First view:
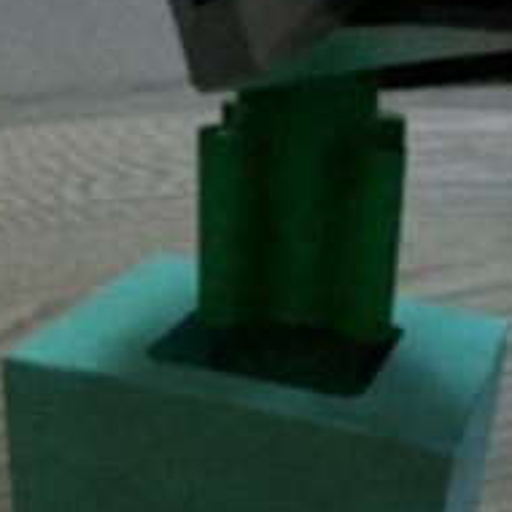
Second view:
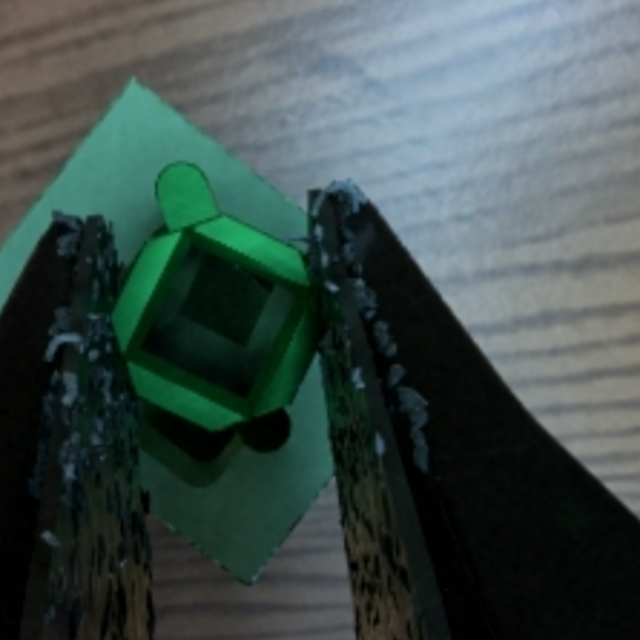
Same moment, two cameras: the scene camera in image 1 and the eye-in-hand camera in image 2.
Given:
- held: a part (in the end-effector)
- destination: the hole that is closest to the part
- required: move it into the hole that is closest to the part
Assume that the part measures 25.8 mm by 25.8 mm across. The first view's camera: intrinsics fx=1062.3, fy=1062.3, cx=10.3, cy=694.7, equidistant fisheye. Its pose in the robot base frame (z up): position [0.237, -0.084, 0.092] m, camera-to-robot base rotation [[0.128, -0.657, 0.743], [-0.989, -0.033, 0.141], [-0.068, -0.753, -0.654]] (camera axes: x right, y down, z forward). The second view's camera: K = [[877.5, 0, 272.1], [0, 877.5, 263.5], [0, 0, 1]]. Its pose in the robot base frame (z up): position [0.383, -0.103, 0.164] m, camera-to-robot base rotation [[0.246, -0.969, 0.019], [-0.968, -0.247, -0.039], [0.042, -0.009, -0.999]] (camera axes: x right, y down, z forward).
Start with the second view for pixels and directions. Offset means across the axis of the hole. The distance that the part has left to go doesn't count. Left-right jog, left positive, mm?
5.9 mm
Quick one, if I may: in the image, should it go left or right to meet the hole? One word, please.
left
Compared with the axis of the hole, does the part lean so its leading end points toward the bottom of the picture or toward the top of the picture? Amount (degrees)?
up, 1°
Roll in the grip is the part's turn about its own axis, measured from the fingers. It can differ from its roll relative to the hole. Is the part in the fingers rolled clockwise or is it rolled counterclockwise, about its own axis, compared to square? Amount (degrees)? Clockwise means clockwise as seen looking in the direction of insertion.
clockwise, 32°
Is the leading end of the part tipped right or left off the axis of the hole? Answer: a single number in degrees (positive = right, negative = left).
1
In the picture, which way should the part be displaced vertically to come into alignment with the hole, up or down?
Down
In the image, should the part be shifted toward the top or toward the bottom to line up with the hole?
Toward the bottom
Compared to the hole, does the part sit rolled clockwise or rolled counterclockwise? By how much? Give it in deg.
counterclockwise, 12°
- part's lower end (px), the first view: [300, 300]
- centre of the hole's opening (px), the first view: [280, 338]
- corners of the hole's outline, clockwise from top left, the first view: [135, 356], [218, 289], [409, 326], [358, 402]
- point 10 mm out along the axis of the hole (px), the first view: [284, 267]
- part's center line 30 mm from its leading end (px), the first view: [308, 90]
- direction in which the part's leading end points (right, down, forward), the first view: [0.07, 0.74, 0.67]
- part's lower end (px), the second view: [227, 296]
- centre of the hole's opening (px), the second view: [186, 355]
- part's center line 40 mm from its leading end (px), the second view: [220, 318]
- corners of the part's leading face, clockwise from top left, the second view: [184, 173], [350, 253], [270, 418], [104, 339]
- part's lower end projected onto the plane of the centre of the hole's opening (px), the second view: [227, 296]
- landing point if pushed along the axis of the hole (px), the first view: [299, 314]
